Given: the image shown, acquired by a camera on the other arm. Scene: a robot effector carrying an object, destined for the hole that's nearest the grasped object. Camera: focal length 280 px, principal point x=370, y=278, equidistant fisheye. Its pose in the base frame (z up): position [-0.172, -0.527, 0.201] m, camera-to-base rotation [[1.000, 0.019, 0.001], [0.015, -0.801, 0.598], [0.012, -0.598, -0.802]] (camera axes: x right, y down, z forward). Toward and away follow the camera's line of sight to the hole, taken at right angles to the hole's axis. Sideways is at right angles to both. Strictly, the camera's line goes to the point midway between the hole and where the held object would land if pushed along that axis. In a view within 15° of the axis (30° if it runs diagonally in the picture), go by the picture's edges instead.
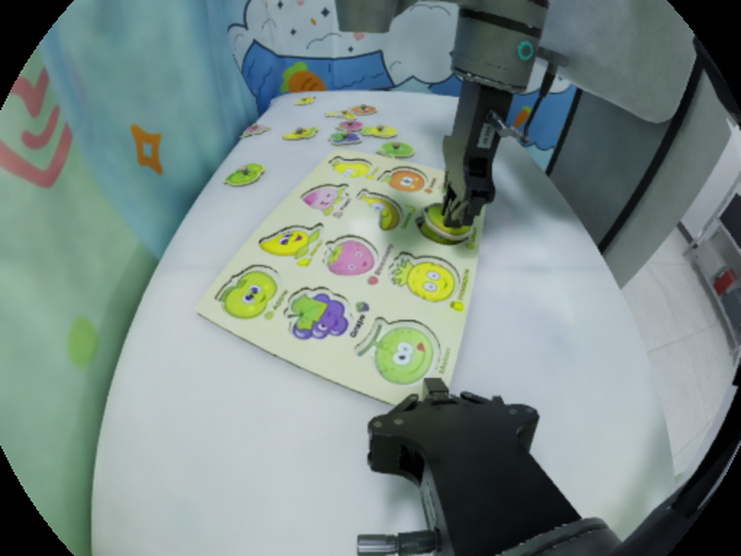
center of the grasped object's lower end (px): x=447, y=221
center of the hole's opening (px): x=442, y=227
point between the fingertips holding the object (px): x=450, y=219
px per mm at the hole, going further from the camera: 0.6
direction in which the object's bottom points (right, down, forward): [-0.17, 0.55, 0.82]
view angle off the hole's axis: 49°
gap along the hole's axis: 0.81 cm
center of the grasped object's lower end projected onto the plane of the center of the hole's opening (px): x=445, y=227
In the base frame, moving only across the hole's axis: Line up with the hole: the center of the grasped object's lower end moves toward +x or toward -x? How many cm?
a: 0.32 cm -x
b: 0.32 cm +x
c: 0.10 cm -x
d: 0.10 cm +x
a
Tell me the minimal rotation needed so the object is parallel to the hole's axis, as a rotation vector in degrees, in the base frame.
[-3, -9, 0]
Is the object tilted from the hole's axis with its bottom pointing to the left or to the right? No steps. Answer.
left
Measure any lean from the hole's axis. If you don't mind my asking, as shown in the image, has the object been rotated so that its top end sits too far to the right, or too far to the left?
Its top end sits 10° too far to the right.
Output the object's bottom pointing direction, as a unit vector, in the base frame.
[-0.16, 0.05, -0.99]
